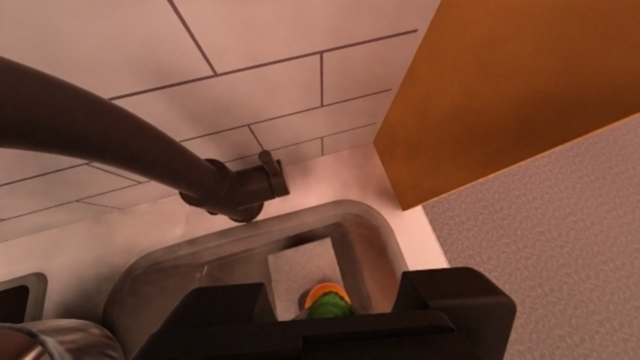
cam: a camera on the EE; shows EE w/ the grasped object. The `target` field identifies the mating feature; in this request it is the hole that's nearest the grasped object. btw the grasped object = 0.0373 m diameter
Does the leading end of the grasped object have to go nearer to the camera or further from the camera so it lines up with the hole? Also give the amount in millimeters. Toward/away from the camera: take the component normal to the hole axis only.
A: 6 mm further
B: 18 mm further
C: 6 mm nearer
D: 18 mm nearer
A
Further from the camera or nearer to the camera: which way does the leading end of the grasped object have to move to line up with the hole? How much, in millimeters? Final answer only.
further, 6 mm
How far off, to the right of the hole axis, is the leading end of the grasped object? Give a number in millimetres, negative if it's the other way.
10
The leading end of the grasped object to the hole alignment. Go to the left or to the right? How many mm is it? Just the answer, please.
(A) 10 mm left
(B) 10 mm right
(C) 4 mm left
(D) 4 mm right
A
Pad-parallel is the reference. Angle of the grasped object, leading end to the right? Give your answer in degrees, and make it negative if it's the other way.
1
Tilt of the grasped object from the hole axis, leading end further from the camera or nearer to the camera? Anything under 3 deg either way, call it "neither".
further
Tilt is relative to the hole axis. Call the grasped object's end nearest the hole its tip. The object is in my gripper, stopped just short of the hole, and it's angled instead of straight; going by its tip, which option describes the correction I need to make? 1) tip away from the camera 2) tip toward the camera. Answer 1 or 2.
2
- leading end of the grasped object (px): [328, 306]
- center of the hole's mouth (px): [316, 311]
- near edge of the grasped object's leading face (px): [328, 282]
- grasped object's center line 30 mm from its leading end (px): [328, 315]
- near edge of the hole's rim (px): [316, 286]
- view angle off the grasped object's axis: 10 deg
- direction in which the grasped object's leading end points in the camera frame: [0.02, 0.41, 0.91]
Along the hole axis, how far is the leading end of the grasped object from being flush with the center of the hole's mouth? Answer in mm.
Can't tell exactly at this size: probably 0 to 16 mm. A closer look would settle it.
